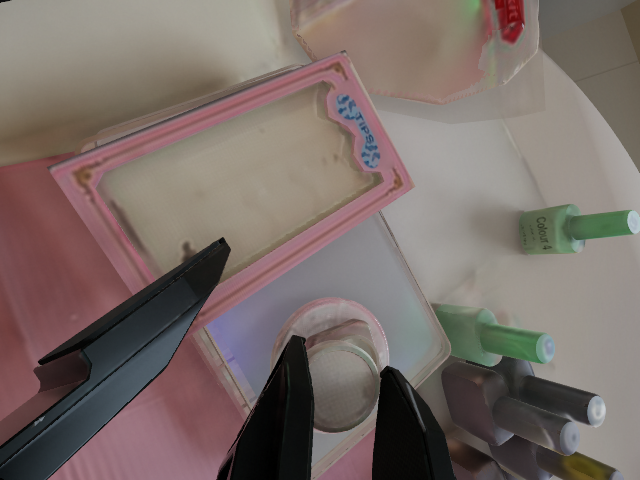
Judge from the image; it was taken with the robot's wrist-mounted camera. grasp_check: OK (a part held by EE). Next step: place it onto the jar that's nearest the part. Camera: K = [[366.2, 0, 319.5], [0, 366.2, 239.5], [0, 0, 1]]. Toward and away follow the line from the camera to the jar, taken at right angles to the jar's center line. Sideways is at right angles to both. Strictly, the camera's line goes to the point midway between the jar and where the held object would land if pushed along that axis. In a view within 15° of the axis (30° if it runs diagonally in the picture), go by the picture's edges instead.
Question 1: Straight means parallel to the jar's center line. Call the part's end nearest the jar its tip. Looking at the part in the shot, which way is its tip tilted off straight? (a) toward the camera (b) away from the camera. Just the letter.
b
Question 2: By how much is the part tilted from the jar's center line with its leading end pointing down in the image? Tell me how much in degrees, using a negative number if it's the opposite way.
-4.6
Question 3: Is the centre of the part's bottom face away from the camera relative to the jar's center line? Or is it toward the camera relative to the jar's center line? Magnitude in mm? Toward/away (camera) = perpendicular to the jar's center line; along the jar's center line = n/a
toward, 15.3 mm
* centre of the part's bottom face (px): [332, 383]
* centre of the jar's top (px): [353, 364]
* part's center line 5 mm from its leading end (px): [337, 387]
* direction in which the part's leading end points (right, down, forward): [-0.27, 0.08, 0.96]
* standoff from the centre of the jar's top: 17.6 mm
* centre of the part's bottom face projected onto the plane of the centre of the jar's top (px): [313, 370]
